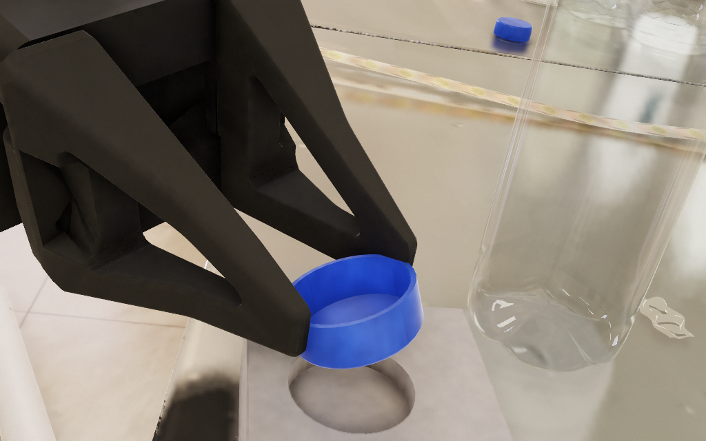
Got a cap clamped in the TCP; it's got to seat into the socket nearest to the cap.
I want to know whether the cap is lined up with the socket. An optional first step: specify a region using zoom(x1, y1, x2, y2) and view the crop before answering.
zoom(200, 171, 470, 441)
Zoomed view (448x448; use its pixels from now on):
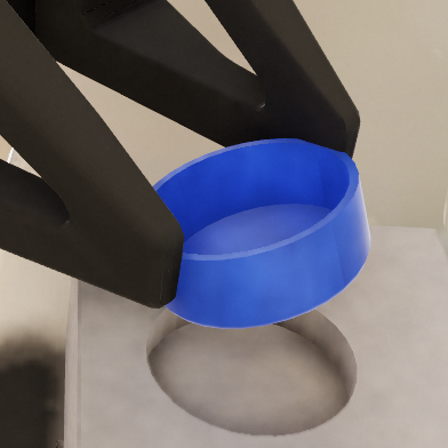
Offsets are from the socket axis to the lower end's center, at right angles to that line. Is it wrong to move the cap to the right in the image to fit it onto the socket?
No
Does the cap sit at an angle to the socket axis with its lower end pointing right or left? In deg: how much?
22° right
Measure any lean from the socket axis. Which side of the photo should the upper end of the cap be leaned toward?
The right.
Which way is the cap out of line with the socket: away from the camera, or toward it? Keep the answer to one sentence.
It is out of line toward the camera.
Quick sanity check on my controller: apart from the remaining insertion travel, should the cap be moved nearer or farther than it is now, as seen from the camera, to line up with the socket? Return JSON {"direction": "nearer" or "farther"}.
{"direction": "farther"}
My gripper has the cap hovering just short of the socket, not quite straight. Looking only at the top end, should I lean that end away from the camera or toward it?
Toward the camera.
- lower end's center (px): (263, 266)
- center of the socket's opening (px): (252, 355)
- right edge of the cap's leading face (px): (372, 253)
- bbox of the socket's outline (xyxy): [145, 286, 357, 435]
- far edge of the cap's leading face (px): (277, 208)
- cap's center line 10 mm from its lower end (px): (247, 201)
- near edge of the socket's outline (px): (237, 432)
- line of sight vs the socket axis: 48°
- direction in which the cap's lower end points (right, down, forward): [0.21, 0.89, 0.40]
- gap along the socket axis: 26.4 mm
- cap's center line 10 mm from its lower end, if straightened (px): (275, 205)
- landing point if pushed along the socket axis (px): (235, 411)
